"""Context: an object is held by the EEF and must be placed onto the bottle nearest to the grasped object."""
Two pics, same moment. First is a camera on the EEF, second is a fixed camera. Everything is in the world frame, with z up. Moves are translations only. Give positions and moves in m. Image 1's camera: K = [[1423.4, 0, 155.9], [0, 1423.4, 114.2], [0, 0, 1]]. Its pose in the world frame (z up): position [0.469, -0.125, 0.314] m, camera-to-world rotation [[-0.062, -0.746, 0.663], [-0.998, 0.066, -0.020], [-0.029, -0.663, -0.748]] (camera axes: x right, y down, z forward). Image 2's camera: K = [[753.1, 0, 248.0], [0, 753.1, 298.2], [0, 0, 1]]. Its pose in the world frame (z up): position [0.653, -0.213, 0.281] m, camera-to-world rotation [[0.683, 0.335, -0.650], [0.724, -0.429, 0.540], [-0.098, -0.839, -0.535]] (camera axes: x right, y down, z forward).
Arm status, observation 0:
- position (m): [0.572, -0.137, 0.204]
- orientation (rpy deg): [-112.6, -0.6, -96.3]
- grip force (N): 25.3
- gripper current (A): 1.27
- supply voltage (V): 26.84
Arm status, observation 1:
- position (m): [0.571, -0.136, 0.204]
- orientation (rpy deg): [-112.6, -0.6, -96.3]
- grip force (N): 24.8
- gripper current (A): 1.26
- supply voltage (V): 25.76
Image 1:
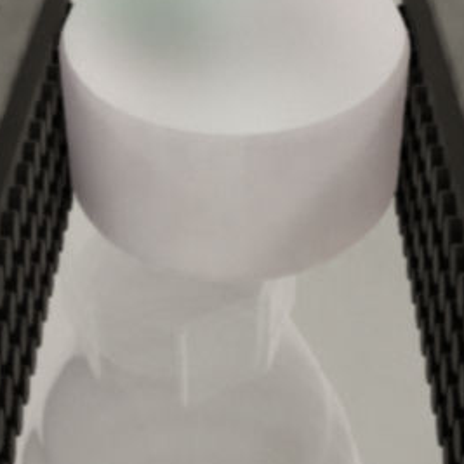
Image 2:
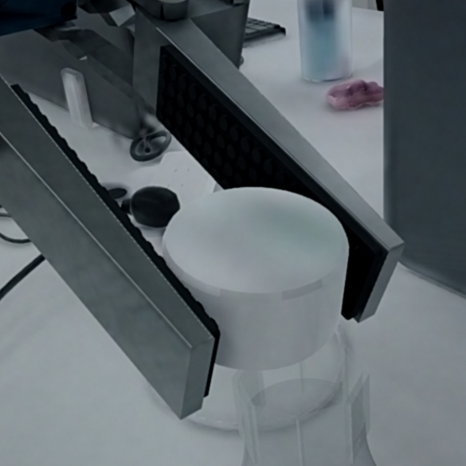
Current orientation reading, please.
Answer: [-112.6, -0.6, -96.3]
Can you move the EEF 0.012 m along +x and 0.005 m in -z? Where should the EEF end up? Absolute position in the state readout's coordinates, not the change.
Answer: [0.583, -0.136, 0.199]
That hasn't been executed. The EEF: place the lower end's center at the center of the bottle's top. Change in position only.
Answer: [0.005, 0.006, -0.016]
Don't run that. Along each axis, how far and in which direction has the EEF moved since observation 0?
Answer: [-0.001, 0.001, 0.000]
